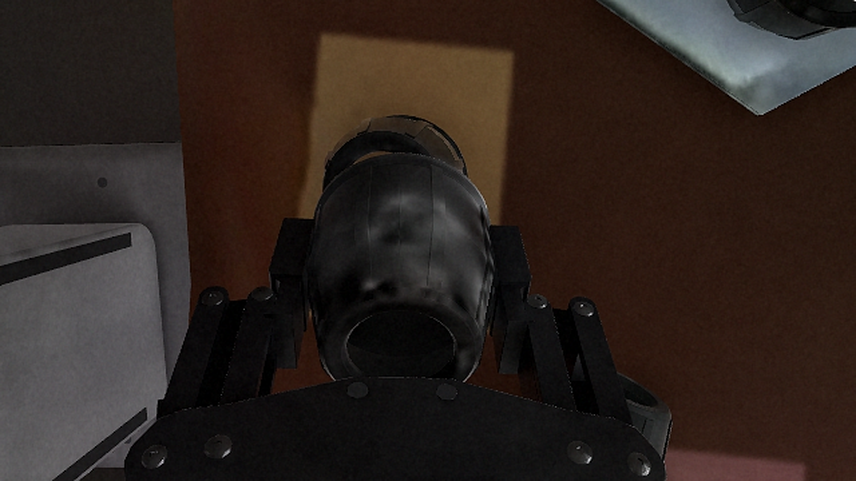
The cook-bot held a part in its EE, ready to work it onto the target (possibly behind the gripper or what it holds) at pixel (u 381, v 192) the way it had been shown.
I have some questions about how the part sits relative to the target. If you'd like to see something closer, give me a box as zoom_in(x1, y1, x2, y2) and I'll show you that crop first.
zoom_in(340, 60, 660, 380)
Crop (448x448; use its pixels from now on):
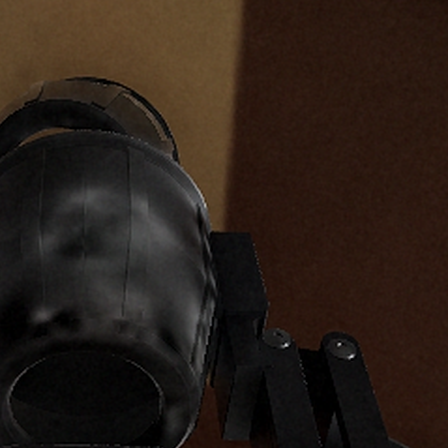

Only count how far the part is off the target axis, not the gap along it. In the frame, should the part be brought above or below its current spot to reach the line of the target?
Above

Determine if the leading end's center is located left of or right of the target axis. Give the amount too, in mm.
7 mm right

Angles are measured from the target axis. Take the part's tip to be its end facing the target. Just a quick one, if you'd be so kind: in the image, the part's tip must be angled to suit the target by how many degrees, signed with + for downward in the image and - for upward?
+27°

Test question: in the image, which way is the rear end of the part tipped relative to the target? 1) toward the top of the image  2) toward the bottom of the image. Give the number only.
2
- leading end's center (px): (87,238)
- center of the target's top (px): (58,185)
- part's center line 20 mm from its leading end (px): (86,304)
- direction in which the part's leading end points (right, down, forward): [-0.02, -0.58, 0.81]

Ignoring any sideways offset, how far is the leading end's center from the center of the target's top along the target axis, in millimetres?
Can't tell exactly when looking along the axis: probably 2 to 22 mm. A side view would help.
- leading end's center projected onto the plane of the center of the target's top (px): (94,230)
